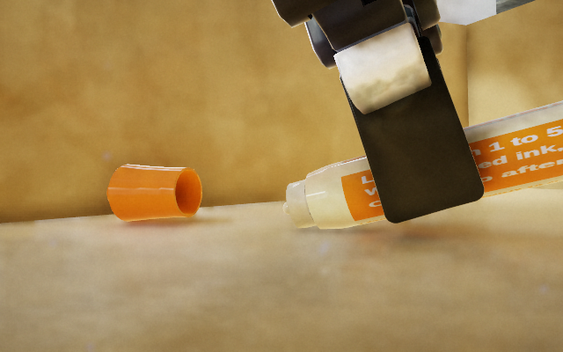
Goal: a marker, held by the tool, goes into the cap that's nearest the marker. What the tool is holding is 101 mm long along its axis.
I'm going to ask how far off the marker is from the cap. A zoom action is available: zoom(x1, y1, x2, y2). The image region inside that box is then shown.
zoom(90, 50, 380, 340)
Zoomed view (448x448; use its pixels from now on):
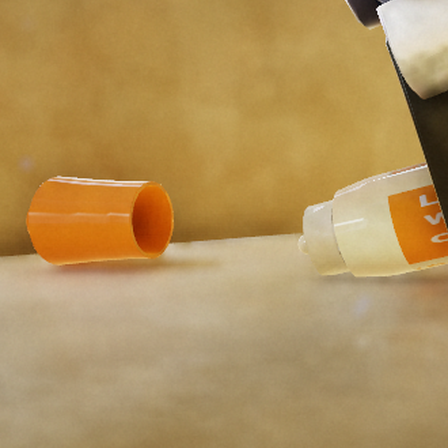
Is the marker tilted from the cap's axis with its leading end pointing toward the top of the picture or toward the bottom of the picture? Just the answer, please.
down
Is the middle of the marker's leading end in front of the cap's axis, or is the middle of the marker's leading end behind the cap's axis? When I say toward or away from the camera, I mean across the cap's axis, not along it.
in front
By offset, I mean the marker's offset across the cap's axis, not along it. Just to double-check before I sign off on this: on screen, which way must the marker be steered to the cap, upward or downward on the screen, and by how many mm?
Upward, 4.9 mm
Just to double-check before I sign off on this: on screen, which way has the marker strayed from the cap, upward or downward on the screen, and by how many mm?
Downward, 4.9 mm
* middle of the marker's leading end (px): (299, 246)
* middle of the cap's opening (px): (152, 220)
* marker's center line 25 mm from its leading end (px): (434, 212)
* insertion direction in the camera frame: [-0.92, 0.02, 0.39]
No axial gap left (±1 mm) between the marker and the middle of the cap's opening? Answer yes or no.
no
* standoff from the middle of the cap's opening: 32.9 mm
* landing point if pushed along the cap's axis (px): (144, 244)
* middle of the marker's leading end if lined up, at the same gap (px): (304, 218)
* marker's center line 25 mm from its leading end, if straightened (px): (438, 247)
